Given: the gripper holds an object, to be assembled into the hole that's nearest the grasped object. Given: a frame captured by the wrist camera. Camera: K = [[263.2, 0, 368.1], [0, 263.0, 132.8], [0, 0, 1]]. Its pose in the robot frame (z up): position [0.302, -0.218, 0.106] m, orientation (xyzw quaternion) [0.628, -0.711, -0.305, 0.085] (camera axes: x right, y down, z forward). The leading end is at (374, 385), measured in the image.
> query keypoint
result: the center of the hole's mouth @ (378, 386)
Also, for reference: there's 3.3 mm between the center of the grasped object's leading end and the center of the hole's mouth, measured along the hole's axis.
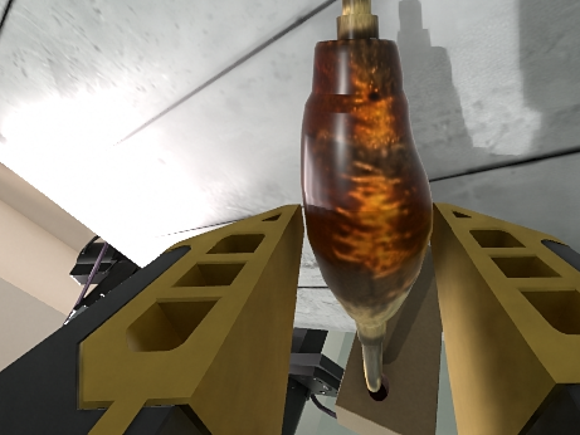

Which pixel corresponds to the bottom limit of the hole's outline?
(378, 401)

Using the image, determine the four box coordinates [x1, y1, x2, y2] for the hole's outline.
[367, 372, 389, 401]

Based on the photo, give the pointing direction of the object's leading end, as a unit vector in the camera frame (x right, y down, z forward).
[0.05, 0.96, 0.28]

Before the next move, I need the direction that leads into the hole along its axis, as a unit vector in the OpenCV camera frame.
[-0.02, 0.82, 0.57]

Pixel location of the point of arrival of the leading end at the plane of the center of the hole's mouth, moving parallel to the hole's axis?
(373, 387)

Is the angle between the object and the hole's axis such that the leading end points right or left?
right

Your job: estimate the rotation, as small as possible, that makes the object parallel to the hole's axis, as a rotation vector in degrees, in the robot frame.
[-4, -16, -9]

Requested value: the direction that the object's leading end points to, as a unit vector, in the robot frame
[-0.96, 0.07, 0.28]

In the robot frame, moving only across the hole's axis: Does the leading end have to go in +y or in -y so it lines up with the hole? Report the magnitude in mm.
2 mm -y

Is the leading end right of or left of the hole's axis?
left

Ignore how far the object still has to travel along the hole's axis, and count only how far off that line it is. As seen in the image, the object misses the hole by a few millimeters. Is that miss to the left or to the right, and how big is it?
To the left, 2 mm

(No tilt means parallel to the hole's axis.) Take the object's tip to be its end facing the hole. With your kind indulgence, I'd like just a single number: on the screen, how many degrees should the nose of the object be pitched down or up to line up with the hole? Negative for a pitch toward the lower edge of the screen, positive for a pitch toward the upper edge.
+18°

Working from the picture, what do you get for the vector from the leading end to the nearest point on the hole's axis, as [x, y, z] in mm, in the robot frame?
[-0.4, -1.8, -0.8]
